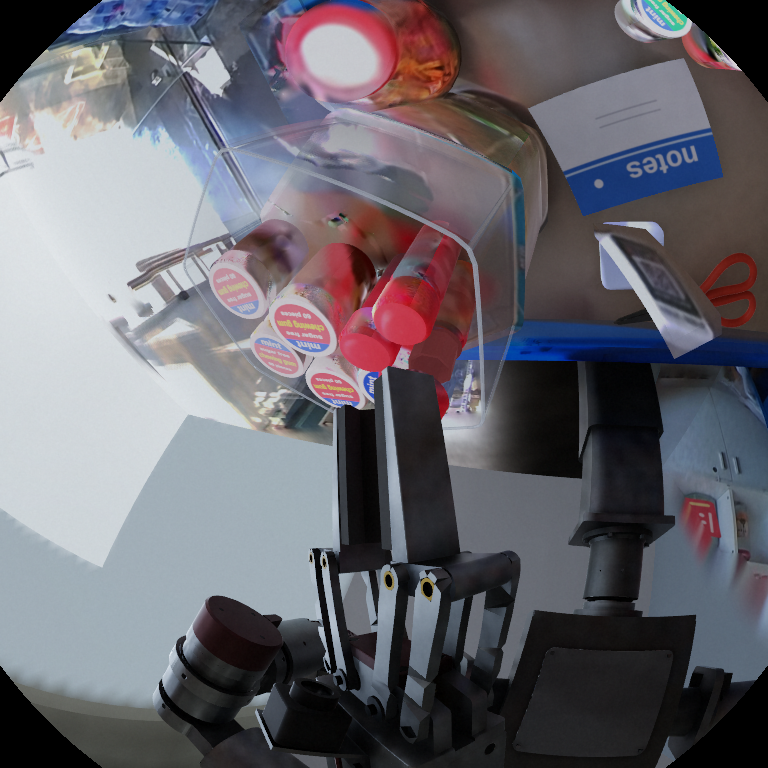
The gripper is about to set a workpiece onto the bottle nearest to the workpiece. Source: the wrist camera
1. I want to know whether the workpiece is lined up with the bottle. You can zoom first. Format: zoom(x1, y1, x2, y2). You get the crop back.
zoom(360, 320, 480, 440)
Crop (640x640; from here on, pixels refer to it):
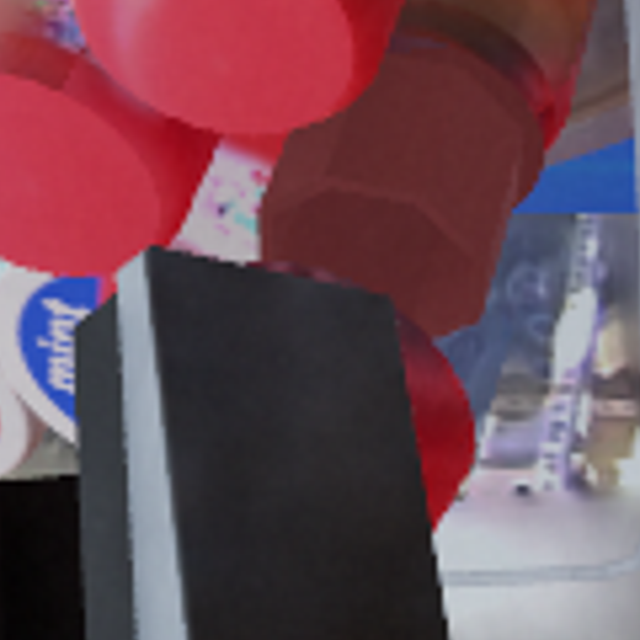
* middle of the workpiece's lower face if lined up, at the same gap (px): [320, 408]
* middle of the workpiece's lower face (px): [323, 393]

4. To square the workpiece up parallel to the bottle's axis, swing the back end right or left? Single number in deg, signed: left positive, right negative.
-11

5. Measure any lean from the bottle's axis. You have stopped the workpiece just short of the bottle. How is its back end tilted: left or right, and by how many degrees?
Left, 11°
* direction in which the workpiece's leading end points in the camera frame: [0.50, -0.61, 0.61]

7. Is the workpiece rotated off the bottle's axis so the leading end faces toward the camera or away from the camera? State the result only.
away

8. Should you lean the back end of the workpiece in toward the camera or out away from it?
away
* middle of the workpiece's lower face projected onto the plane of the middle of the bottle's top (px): [373, 250]
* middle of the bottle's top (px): [370, 265]
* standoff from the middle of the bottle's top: 17.1 mm
